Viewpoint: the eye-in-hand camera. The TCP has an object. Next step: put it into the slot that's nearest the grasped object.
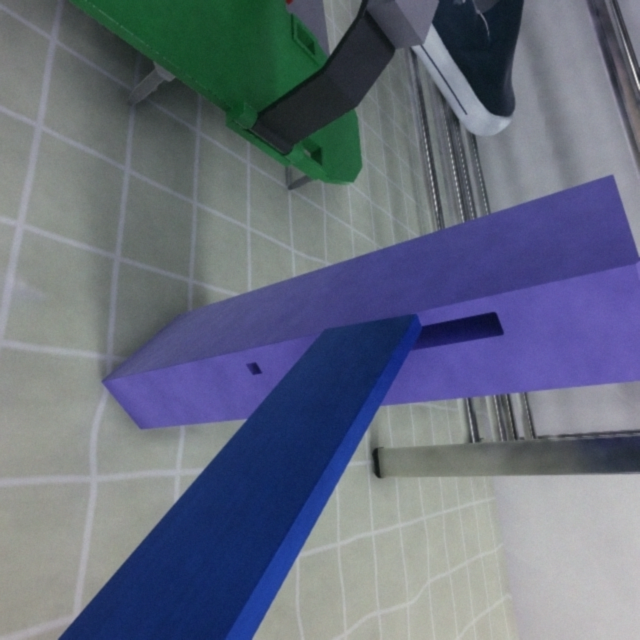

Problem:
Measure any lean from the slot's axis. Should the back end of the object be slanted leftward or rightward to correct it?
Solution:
It should be slanted rightward.

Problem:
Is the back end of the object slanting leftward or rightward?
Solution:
It slants leftward.

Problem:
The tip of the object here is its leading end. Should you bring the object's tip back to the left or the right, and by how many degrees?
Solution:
The left, 4°

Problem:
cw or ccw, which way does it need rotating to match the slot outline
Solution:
ccw

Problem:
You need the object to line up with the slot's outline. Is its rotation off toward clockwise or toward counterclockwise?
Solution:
It's off toward clockwise.

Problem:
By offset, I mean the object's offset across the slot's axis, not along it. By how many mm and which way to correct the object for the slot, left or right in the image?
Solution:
15.2 mm right

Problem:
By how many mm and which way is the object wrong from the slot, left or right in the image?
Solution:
15.2 mm left

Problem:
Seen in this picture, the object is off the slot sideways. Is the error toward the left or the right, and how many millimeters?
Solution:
Toward the left, 15.2 mm
